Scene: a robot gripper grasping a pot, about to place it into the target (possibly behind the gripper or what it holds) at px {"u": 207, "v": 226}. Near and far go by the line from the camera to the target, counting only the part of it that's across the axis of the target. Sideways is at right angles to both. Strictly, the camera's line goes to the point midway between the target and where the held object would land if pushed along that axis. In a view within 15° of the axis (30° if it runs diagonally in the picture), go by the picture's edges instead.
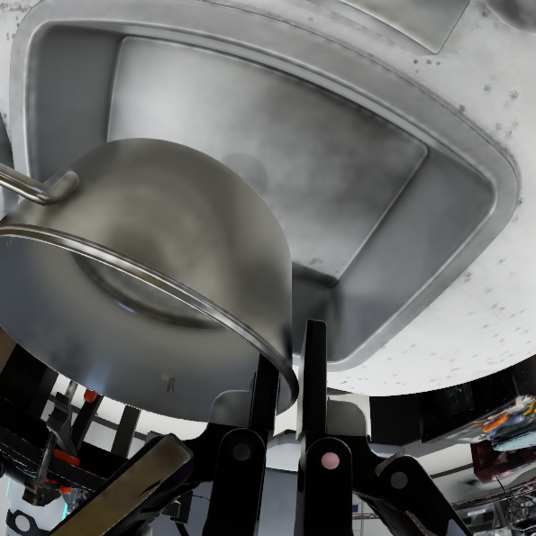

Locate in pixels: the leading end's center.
(167, 248)
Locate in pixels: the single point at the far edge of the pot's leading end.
(143, 298)
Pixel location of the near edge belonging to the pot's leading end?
(214, 163)
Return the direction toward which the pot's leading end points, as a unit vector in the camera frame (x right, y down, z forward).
[0.08, -0.77, 0.64]
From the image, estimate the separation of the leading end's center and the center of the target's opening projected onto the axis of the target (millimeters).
9
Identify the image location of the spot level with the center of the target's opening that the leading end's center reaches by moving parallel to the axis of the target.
(174, 236)
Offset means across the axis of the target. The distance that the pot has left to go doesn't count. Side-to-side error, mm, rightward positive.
-11 mm
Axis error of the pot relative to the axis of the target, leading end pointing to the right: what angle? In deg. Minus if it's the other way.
-3
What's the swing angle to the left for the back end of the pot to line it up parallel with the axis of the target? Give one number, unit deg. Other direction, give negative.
3
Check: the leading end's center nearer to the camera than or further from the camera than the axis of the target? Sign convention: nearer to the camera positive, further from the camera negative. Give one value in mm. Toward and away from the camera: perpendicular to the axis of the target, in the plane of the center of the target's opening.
-16
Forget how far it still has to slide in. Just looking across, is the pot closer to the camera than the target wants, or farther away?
farther away
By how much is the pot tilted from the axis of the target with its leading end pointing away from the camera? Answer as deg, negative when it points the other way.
-4
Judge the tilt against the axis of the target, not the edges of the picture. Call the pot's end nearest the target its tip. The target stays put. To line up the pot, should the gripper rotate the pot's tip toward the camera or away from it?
Rotate the tip 4° away from the camera.
